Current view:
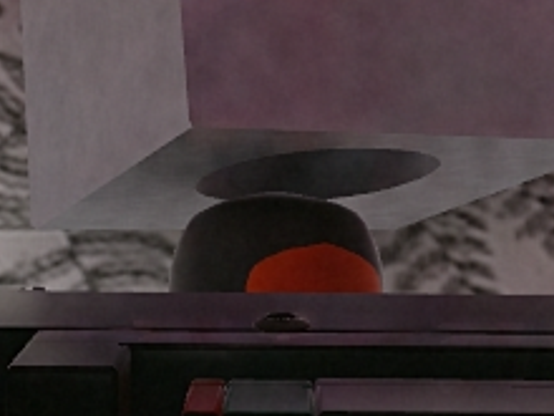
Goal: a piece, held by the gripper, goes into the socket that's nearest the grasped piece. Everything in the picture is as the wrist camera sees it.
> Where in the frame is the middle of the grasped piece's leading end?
[274, 198]
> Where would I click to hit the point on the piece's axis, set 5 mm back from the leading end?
[274, 245]
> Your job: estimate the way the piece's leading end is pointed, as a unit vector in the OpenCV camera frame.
[0.00, -0.97, 0.25]
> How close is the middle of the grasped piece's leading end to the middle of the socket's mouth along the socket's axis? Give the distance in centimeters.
0.25 cm
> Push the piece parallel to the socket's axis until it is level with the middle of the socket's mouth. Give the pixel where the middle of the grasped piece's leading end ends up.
[272, 176]
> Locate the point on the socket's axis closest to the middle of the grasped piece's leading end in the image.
[318, 199]
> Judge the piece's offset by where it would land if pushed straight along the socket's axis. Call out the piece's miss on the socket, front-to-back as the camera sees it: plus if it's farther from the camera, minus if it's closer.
-2.7 mm
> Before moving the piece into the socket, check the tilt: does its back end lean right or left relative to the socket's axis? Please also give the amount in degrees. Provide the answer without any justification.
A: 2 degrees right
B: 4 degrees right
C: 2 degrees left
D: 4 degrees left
D
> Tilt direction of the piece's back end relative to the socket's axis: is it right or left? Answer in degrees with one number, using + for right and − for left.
-4
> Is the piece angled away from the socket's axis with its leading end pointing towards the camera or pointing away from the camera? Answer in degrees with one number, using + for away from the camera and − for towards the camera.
+2
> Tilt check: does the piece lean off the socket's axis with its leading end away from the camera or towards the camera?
away
